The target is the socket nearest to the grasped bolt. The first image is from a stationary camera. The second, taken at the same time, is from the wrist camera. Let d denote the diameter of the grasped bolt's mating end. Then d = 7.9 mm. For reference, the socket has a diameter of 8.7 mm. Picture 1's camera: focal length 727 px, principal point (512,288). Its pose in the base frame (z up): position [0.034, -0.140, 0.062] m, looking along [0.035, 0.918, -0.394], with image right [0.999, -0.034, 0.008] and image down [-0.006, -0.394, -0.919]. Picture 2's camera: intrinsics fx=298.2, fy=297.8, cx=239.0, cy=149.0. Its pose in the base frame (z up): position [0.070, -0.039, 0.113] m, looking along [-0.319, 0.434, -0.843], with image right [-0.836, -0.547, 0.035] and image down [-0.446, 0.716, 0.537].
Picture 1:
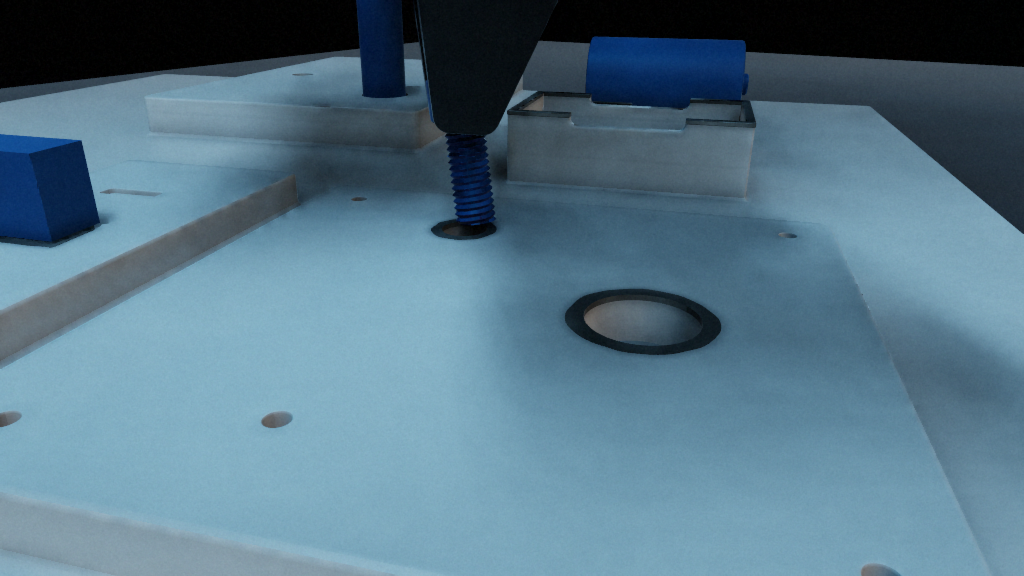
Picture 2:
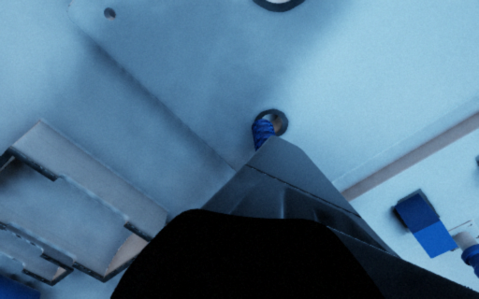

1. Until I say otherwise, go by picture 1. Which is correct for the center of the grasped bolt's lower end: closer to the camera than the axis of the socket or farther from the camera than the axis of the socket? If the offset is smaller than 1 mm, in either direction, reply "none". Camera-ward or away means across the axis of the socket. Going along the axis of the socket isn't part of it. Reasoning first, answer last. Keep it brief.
Picture 1: leading end at (476,221), socket at (464,228)
Picture 2: leading end at (262,127), socket at (270,124)
Let g be the gap along the axis, d the offset away from picture 1's camera, and s the offset to the right in picture 1
s ≈ 2.4 mm
In picture 1 it looks 1.5 mm out along the axis: 0.95 g + 0.32 d = 1.5
In picture 2 it looks -3.3 mm across the axis (right is positive): -0.74 d - 0.67 s = -3.3
Solving: g = 0.8 mm, d = 2.3 mm
Answer: farther
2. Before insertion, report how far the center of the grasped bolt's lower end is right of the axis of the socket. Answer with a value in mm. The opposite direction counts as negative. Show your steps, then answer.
Leading end at (476,221), socket at (464,228)
Gap along the axis ≈ 0.8 mm
Pushed straight in, it lands at (476,225)
Its miss has a component of 12.0 px right
Scale that way ≈ 5.07 px/mm
Offset = 12.0 / 5.07 = 2.4 mm
Answer: 2.4
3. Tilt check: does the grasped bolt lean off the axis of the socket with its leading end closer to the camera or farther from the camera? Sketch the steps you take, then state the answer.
If it were straight, the grasped bolt would be seen about 72° from end-on
It's seen about 78° from end-on
Its back end leans 78 - 72 = 6° farther from the camera, so its leading end points closer to the camera
Answer: closer
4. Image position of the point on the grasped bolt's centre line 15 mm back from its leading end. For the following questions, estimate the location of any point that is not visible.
(466,144)
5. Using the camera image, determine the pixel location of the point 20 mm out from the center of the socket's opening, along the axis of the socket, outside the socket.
(462,126)
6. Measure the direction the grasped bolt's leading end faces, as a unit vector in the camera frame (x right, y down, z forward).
[0.11, 0.95, 0.30]
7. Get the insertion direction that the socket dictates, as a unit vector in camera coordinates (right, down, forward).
[-0.01, 0.92, 0.39]
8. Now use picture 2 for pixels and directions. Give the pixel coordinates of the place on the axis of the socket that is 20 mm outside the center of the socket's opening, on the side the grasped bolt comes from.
(278,154)
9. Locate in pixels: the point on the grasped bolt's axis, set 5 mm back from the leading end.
(264,135)
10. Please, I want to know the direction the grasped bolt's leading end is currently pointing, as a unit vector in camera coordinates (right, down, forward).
[-0.07, -0.65, 0.75]
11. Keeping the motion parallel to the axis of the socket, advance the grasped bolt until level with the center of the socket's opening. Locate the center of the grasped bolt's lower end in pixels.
(262,126)
